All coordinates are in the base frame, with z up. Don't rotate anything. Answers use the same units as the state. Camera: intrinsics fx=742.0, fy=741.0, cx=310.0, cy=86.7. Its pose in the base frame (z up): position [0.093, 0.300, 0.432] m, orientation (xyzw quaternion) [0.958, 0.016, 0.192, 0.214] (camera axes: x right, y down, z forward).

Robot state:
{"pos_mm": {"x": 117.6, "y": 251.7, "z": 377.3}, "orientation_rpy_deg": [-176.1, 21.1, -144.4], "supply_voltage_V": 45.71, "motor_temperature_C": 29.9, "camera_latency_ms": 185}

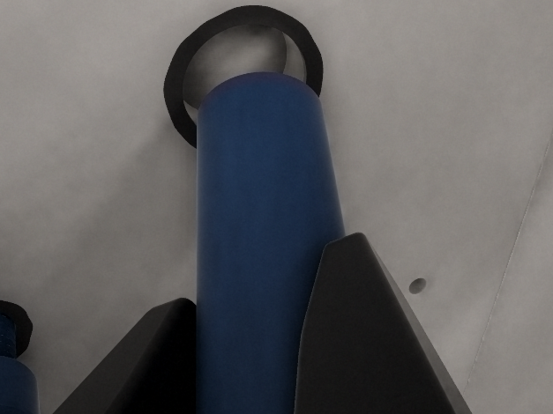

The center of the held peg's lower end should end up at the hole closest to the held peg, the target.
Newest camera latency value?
185 ms
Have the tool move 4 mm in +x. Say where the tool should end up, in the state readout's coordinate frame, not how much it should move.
{"x": 121.6, "y": 251.7, "z": 377.3}
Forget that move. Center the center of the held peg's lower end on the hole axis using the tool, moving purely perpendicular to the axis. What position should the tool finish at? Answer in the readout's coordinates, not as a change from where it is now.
{"x": 117.4, "y": 253.6, "z": 377.3}
